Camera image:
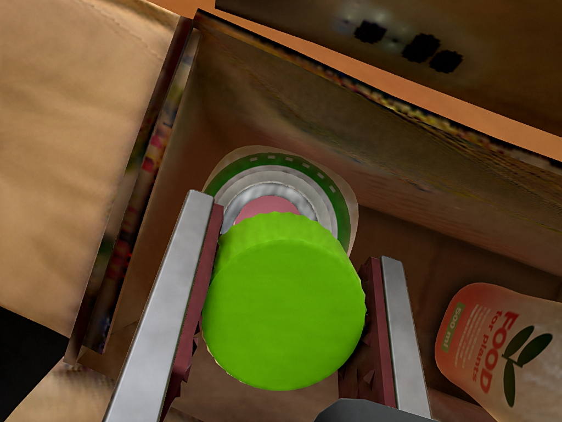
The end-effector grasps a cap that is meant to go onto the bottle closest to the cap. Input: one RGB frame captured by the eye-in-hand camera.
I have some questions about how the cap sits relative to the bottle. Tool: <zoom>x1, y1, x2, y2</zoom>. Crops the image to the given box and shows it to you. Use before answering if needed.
<zoom>140, 112, 450, 422</zoom>
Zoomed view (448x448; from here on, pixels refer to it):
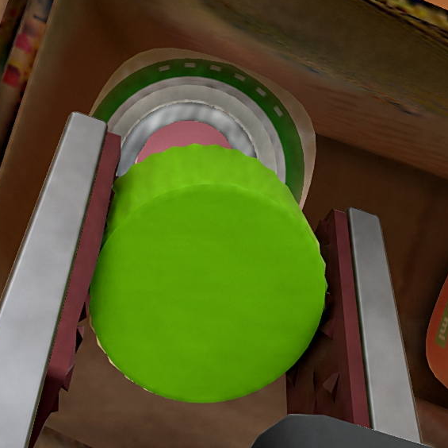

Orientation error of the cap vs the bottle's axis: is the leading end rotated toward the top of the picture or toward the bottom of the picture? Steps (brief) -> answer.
Leading end at [197, 249]
10 mm back along its center line: [204, 277]
If it were straight, that would be at [197, 257]
The difference has a component of 21.2 px toward the bottom of the picture
At about 7.63 px/mm, that's 21.2 / 7.63 = 2.8 mm
Its back end leans asin(2.8 / 10) = 16° that way, so its leading end points toward the top of the picture
So: up

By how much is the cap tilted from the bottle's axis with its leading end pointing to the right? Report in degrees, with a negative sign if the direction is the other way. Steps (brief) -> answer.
Leading end at [197, 249]
10 mm back along its center line: [204, 277]
If it were straight, that would be at [197, 257]
The difference has a component of 6.7 px to the right
At about 7.59 px/mm, that's 6.7 / 7.59 = 0.9 mm
Its back end leans asin(0.9 / 10) = 5° that way, so its leading end points to the left
So: -5

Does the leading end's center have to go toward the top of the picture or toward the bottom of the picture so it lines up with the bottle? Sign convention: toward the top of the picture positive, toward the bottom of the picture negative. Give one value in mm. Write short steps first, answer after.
Leading end at [197, 249], bottle at [187, 172]
Gap along the axis ≈ 27.6 mm
Pushed straight on, it lands at [198, 234]
Its miss has a component of 61.8 px toward the bottom of the picture
Scale that way ≈ 5.66 px/mm
Offset = 61.8 / 5.66 = 10.9 mm
So: 10.9

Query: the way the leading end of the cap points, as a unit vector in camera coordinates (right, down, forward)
[-0.09, -0.25, 0.96]
